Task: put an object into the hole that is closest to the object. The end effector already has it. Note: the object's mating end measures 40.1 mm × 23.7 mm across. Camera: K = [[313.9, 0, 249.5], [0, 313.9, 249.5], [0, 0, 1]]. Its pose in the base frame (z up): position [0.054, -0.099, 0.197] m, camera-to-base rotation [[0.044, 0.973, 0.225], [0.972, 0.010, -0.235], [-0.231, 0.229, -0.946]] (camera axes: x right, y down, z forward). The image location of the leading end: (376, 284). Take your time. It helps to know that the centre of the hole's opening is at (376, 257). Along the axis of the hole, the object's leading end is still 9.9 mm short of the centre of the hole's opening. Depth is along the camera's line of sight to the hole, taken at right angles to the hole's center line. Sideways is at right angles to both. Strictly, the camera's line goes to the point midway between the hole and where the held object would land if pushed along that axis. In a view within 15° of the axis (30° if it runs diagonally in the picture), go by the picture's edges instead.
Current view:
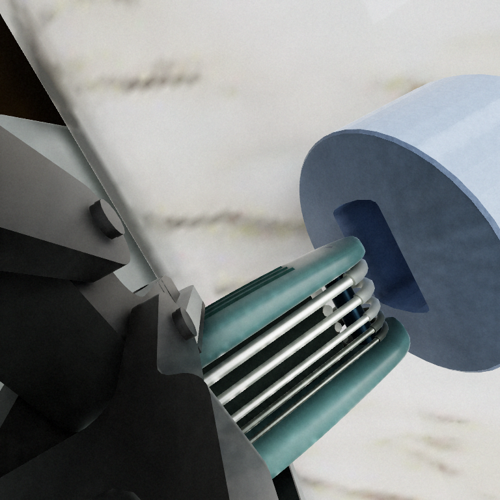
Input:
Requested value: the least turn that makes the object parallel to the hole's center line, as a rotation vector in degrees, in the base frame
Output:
[0, 0, 0]
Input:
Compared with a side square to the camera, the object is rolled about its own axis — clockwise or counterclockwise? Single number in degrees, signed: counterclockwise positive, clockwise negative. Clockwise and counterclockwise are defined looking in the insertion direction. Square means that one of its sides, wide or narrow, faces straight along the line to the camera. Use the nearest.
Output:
-25
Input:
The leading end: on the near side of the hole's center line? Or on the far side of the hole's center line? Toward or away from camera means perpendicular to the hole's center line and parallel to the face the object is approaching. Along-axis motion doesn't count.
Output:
Near side
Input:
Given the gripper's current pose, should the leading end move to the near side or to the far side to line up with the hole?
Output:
Far side
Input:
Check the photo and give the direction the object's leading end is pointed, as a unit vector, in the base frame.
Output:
[-0.40, 0.76, -0.52]
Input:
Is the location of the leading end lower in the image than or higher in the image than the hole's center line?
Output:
Lower
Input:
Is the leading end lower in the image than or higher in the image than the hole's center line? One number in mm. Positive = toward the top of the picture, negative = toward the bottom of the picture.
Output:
-7.0
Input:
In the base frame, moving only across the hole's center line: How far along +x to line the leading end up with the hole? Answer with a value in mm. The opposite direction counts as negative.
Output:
-1.4
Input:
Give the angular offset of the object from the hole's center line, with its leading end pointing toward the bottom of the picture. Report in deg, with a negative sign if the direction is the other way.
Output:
0
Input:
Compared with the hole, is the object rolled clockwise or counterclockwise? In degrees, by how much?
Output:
1 deg clockwise
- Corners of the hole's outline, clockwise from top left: (329, 208), (373, 194), (433, 317), (379, 305)
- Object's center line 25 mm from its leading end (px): (311, 330)
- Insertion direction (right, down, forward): [0.84, -0.49, 0.23]
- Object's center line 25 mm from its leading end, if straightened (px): (311, 330)
